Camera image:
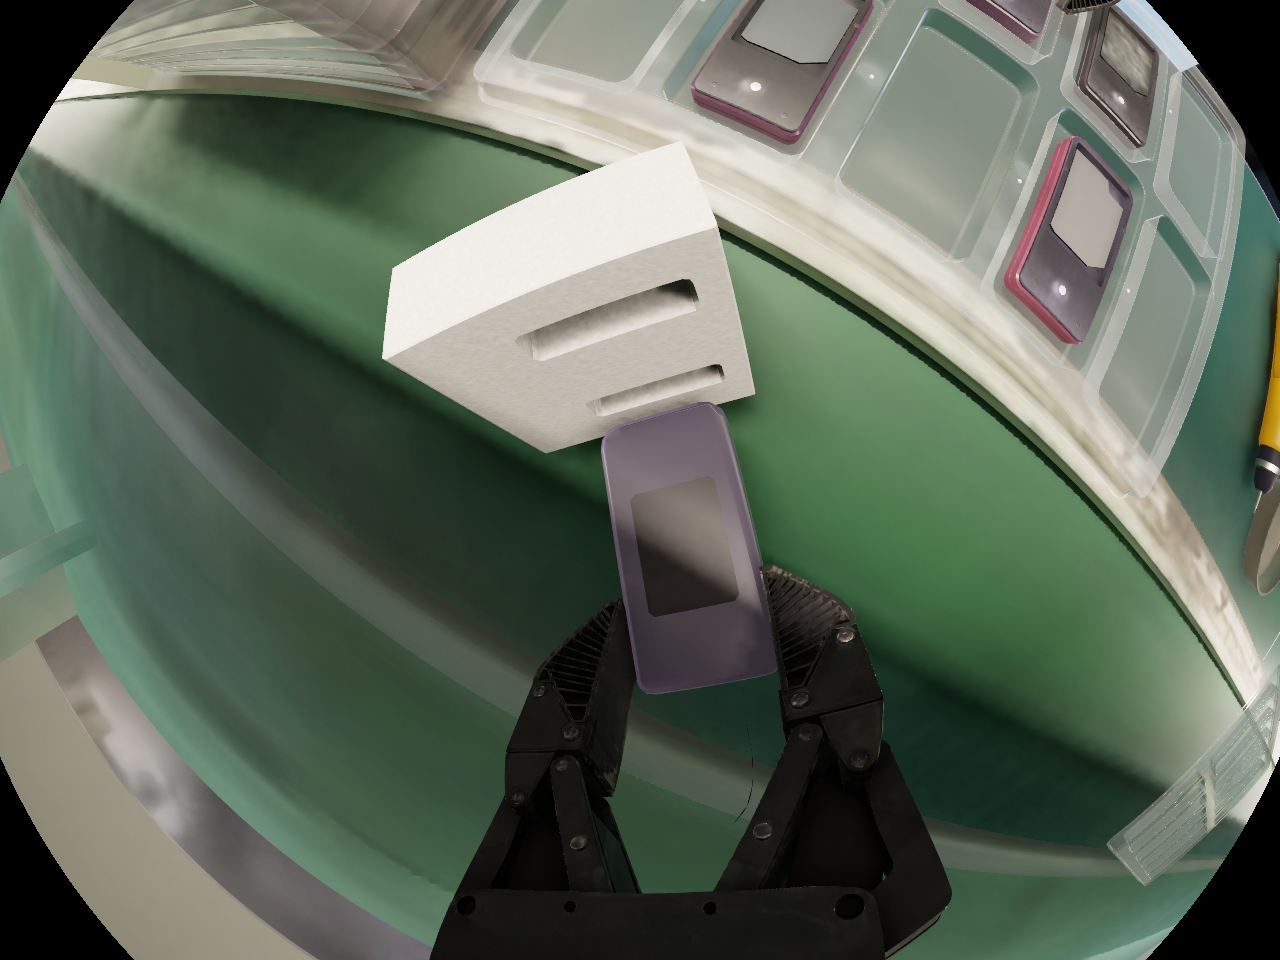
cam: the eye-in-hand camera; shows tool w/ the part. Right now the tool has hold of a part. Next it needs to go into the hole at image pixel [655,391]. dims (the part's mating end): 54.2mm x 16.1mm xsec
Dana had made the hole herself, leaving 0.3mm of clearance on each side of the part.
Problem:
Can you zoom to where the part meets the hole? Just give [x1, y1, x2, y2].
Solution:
[360, 250, 880, 770]
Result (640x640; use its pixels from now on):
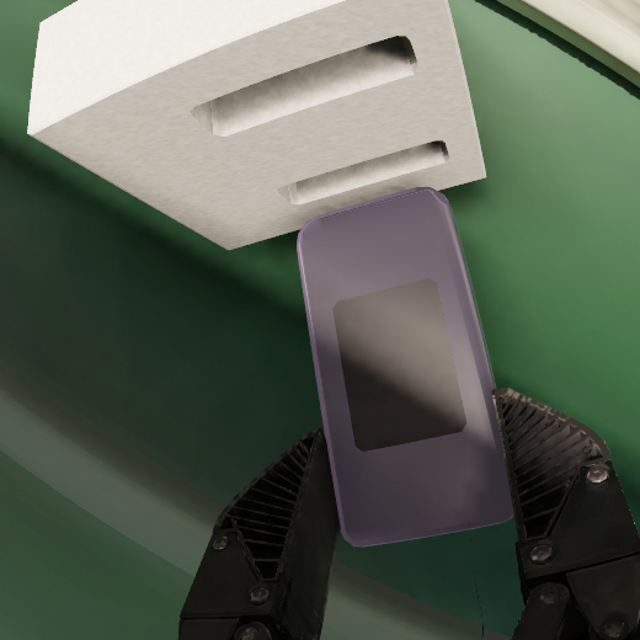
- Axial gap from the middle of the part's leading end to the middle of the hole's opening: 3.5 mm
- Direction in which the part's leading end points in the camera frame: [-0.16, -0.93, 0.34]
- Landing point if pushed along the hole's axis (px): (369, 198)
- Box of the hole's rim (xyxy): [274, 138, 451, 206]
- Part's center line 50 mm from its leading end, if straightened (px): (399, 349)

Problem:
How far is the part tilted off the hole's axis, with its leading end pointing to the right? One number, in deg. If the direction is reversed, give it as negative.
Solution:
0

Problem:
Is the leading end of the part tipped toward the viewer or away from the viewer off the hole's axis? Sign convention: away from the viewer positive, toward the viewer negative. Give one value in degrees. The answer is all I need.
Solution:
4

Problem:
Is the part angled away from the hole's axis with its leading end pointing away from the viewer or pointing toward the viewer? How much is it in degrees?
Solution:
Away, 4 degrees

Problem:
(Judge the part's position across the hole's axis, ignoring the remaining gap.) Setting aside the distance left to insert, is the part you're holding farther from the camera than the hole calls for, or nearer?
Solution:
Farther

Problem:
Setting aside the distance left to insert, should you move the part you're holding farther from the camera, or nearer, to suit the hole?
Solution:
Nearer
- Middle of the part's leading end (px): (371, 208)
